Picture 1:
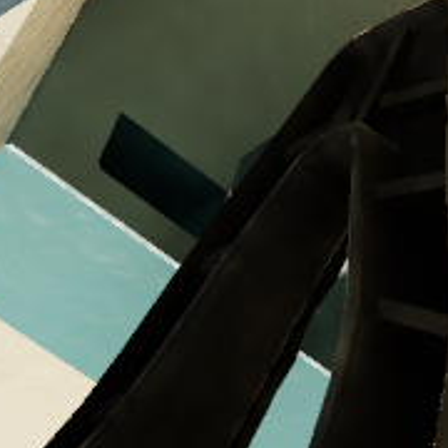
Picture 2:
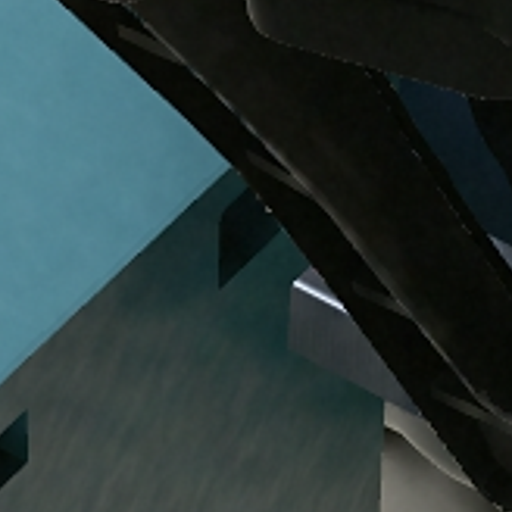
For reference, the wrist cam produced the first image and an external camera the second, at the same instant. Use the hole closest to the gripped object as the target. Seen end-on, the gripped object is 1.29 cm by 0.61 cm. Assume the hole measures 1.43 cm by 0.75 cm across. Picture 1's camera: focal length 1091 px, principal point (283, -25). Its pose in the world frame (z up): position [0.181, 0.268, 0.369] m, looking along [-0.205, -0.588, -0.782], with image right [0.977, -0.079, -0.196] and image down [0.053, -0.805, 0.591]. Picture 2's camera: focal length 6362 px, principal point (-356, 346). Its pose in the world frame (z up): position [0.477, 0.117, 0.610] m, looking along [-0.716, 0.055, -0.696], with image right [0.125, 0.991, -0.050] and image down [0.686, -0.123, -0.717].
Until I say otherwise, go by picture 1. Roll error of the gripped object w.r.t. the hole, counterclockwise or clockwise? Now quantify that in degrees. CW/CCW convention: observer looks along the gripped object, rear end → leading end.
Clockwise, 1°
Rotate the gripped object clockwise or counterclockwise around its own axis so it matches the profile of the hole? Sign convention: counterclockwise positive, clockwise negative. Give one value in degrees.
1
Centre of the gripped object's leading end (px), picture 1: (284, 222)
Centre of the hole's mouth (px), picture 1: (164, 179)
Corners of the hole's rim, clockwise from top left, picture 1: (120, 111), (227, 191), (209, 248), (96, 165)
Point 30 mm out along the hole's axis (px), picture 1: (375, 32)
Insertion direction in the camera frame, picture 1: [-0.65, 0.52, 0.55]
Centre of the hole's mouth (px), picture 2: (277, 197)
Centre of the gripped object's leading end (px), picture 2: (343, 266)
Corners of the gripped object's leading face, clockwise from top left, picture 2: (291, 284), (399, 184), (394, 248), (287, 348)
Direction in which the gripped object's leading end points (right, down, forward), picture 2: [-0.77, -0.43, 0.48]
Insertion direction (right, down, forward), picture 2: [-0.78, -0.41, 0.48]
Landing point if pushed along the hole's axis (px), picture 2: (213, 202)
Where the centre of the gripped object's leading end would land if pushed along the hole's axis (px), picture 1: (211, 266)
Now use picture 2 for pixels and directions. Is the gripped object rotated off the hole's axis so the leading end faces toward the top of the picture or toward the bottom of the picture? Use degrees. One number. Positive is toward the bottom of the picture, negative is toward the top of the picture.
-1
